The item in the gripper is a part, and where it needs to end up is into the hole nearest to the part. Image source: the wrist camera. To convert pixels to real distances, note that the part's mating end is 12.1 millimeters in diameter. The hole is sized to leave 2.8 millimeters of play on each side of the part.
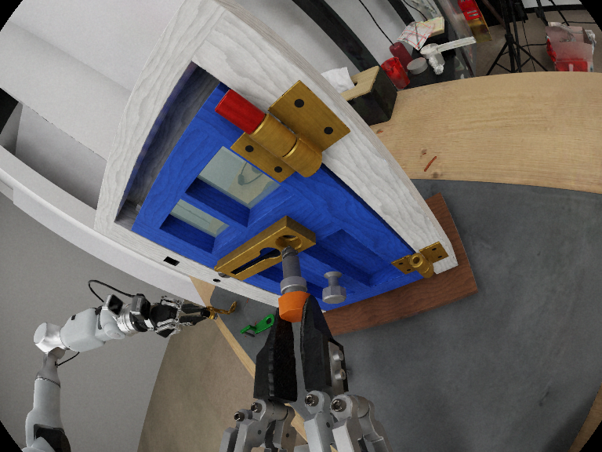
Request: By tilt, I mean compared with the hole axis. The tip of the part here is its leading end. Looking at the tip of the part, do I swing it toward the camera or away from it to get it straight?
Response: Toward

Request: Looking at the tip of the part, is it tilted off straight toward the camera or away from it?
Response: Away

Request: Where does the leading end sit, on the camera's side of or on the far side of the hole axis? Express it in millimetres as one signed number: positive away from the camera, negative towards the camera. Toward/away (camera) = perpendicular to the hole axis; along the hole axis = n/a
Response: 1.9

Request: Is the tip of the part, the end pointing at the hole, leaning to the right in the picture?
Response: No

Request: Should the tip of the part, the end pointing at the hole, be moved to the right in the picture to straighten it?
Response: Yes
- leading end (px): [289, 245]
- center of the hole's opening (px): [288, 242]
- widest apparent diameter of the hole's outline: 25 px
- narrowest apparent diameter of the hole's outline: 14 px
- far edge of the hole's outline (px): [288, 249]
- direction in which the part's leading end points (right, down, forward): [-0.12, -0.72, 0.69]
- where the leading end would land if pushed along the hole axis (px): [289, 243]
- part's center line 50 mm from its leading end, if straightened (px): [286, 312]
